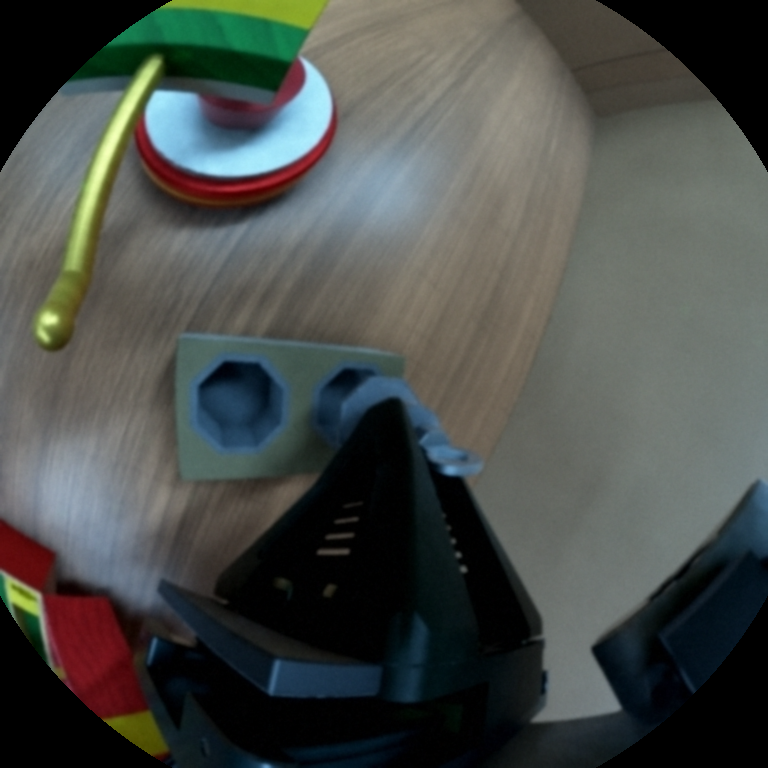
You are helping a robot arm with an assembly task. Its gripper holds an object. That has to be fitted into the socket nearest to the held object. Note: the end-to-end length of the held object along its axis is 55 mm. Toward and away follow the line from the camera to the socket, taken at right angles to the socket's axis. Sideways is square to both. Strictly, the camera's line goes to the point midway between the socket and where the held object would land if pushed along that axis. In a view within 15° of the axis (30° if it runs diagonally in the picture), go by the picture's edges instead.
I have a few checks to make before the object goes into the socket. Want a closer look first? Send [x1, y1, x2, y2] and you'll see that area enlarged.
[280, 280, 590, 590]
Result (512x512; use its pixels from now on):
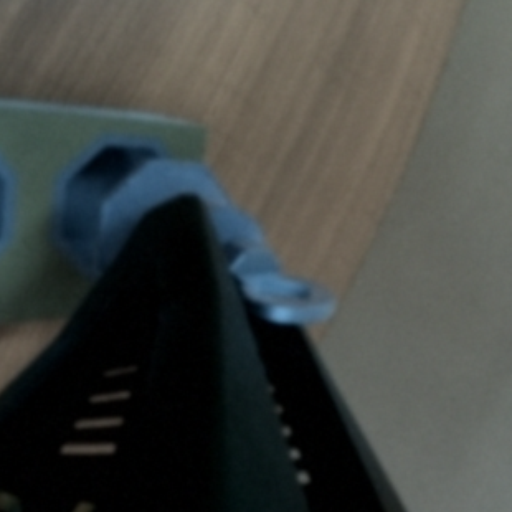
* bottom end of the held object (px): (163, 234)
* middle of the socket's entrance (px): (122, 209)
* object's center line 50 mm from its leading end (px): (299, 304)
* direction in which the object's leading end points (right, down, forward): [-0.48, -0.14, 0.87]
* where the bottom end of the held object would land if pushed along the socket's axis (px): (116, 206)
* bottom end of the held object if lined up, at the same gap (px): (170, 237)
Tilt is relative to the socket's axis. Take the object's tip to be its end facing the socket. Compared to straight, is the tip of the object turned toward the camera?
No
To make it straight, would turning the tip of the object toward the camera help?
Yes
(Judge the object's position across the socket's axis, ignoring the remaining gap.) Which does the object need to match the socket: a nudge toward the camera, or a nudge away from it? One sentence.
It needs a nudge away from the camera.
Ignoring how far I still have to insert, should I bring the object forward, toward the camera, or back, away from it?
I should bring it back.
